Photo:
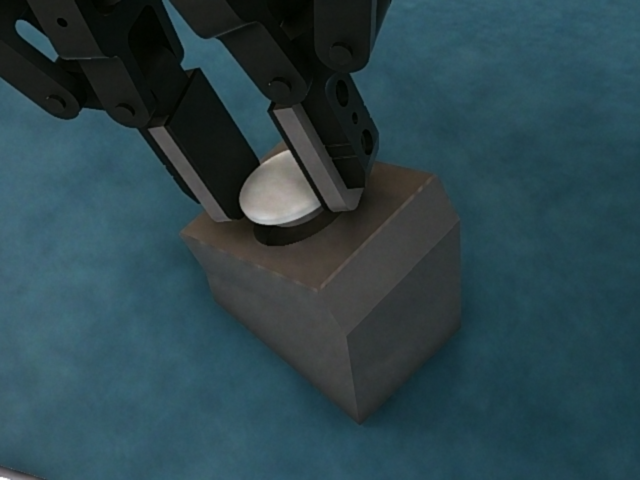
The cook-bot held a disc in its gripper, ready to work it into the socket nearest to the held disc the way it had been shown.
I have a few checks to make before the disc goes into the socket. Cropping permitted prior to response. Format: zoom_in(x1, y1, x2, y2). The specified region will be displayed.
zoom_in(200, 150, 370, 320)
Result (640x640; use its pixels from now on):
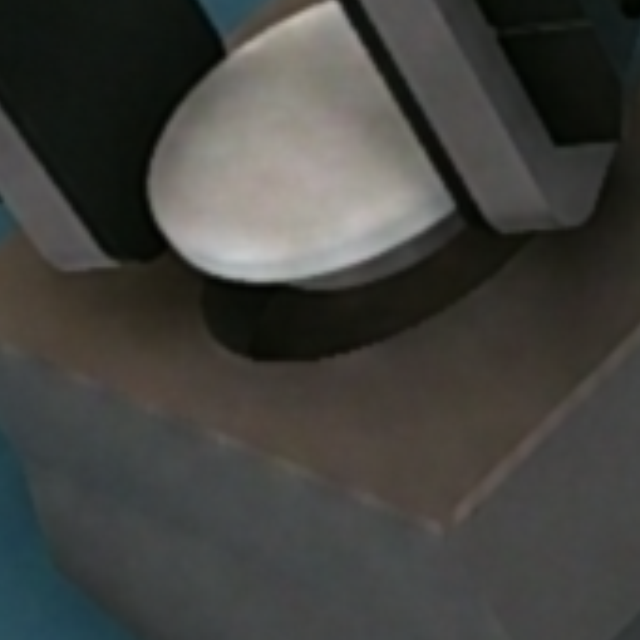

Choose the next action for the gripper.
Swing the disc's tail end 3° to the left and 4° further from the camera, pivoting on its leading end. Then push it straight in.
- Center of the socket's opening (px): [389, 215]
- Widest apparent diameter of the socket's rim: 427 px
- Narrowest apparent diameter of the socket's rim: 208 px
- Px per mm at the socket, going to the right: 13.9
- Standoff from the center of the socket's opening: 1.7 mm
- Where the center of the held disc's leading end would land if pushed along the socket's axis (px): [388, 214]
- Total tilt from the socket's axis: 5°
